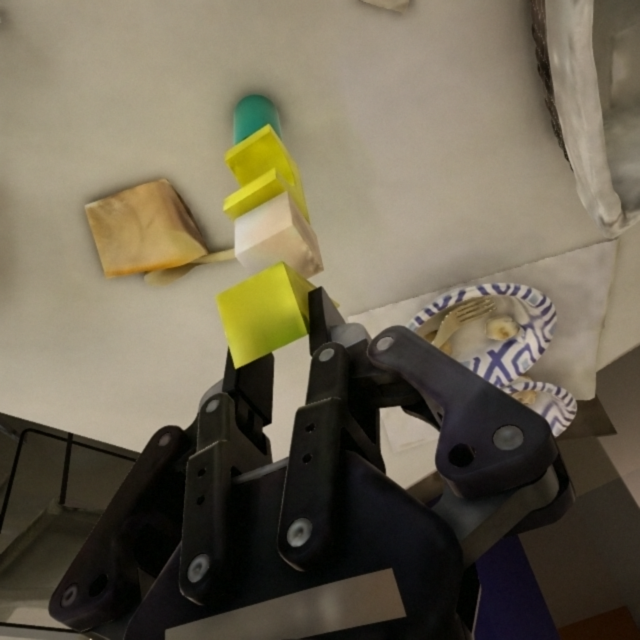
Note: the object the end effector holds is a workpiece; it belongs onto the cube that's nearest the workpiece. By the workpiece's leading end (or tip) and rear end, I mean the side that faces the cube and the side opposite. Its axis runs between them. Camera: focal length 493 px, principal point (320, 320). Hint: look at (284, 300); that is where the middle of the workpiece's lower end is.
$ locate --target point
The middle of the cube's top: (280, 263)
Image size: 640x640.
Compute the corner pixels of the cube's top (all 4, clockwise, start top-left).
(233, 256), (292, 223), (325, 270), (270, 299)

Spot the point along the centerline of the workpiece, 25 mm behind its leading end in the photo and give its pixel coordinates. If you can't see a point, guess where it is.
(302, 355)

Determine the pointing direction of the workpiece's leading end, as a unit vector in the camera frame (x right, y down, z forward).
[-0.32, -0.88, 0.35]

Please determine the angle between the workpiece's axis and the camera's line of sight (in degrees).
66 deg

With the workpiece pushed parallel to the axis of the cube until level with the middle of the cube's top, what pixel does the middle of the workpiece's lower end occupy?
(281, 276)

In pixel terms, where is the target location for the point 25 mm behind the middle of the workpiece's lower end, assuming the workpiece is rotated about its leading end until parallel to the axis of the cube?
(289, 344)

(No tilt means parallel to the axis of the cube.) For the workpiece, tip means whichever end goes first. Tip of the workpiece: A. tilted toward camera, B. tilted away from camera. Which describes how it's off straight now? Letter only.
A

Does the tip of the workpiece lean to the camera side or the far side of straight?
It leans to the camera side, by 24°.

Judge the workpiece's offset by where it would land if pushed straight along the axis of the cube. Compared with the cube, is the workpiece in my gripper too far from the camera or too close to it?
It's too far from the camera.

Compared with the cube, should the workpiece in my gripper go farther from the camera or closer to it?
It should go closer to the camera.

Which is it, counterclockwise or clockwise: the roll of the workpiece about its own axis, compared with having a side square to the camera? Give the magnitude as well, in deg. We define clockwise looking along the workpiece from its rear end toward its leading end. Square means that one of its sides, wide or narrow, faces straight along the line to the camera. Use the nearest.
Counterclockwise, 19 deg

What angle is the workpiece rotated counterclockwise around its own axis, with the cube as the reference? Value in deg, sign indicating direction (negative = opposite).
0

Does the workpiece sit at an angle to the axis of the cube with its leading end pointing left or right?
Left

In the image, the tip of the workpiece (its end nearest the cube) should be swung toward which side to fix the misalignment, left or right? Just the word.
right

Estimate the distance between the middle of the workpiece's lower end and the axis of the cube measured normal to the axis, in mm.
7 mm

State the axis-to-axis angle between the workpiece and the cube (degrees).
26 deg
